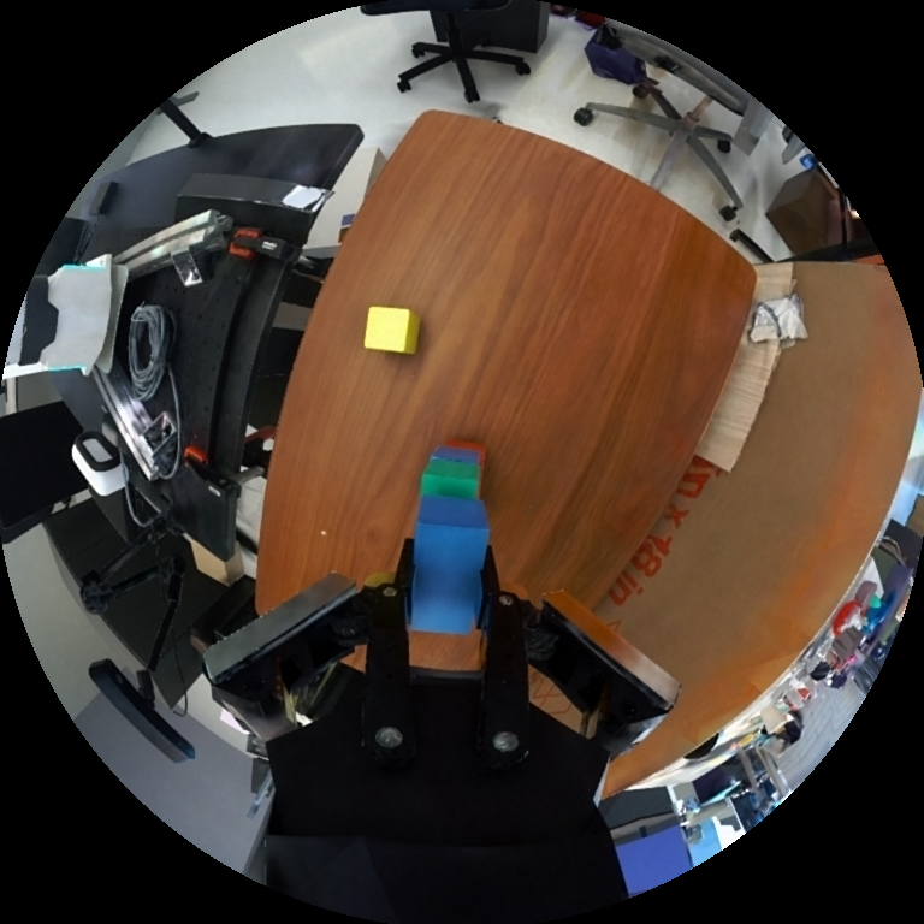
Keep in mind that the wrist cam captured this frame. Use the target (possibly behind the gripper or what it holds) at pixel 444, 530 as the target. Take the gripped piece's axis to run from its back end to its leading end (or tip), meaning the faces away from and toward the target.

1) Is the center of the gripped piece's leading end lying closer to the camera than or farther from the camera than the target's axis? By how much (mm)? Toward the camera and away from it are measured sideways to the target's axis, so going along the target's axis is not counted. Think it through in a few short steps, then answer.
Leading end at x=446, y=550, target at x=444, y=530
Gap along the axis ≈ 8.9 mm
Pushed straight on, it lands at x=448, y=541
Its miss has a component of 9.4 px farther from the camera
Scale that way ≈ 1.63 px/mm
Offset = 9.4 / 1.63 = 5.8 mm
Answer: farther, 5.8 mm

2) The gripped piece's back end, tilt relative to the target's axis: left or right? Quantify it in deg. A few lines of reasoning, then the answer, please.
Leading end at x=446, y=550
20 mm back along its center line: x=445, y=574
If it were straight, that would be at x=440, y=573
The difference has a component of 5.6 px right
At about 2.22 px/mm, that's 5.6 / 2.22 = 2.5 mm
Its back end leans asin(2.5 / 20) = 7° that way, so its leading end points left
Answer: right, 7°

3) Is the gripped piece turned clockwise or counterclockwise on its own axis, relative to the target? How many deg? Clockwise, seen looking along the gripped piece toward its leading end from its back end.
clockwise, 1°

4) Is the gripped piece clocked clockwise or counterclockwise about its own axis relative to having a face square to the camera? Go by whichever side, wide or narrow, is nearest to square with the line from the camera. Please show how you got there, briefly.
Across its leading end, its midline runs from x=417, y=547 to x=474, y=552
Square to the camera, that would run from x=417, y=549 to x=475, y=551
So it's rolled about 4° clockwise
Answer: clockwise
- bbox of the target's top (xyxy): [415, 472, 479, 580]
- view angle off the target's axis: 29°
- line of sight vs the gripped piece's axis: 33°
